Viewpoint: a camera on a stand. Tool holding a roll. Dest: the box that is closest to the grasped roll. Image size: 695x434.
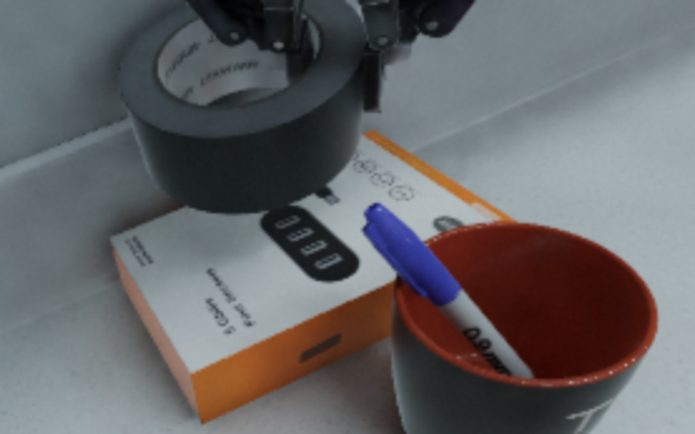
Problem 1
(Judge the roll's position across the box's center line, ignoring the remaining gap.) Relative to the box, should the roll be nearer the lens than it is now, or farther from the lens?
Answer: Nearer

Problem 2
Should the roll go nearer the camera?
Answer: Yes

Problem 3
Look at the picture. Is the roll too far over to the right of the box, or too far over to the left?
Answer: left

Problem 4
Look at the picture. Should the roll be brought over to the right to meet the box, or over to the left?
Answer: right

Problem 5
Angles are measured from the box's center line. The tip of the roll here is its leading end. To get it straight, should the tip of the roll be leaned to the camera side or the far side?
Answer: Lean it 11° to the camera side.

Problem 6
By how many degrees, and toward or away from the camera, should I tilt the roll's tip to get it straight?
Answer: 11 degrees, toward the camera.
